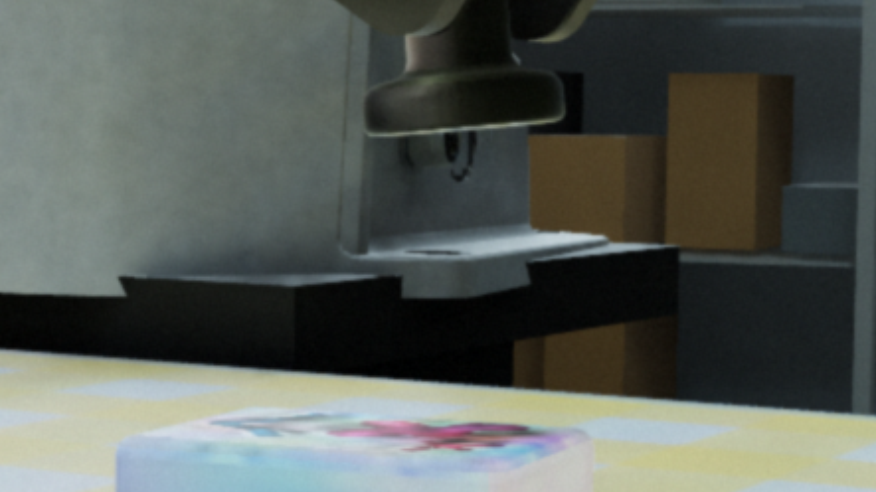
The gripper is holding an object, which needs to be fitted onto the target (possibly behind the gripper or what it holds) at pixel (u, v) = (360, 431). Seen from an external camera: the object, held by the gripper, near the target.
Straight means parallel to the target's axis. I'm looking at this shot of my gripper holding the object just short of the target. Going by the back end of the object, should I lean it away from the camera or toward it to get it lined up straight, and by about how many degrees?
Toward the camera, 1.6°
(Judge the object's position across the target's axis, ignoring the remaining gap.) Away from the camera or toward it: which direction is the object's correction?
Toward the camera.
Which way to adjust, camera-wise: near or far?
Near.
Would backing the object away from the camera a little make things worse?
Yes
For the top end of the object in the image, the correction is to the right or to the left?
right
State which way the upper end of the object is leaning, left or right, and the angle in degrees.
Left, 5.6 degrees
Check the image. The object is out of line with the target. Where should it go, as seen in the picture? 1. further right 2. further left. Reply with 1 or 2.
2
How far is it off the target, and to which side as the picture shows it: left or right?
11 mm to the right
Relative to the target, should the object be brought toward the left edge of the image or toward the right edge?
It should be brought toward the left edge.
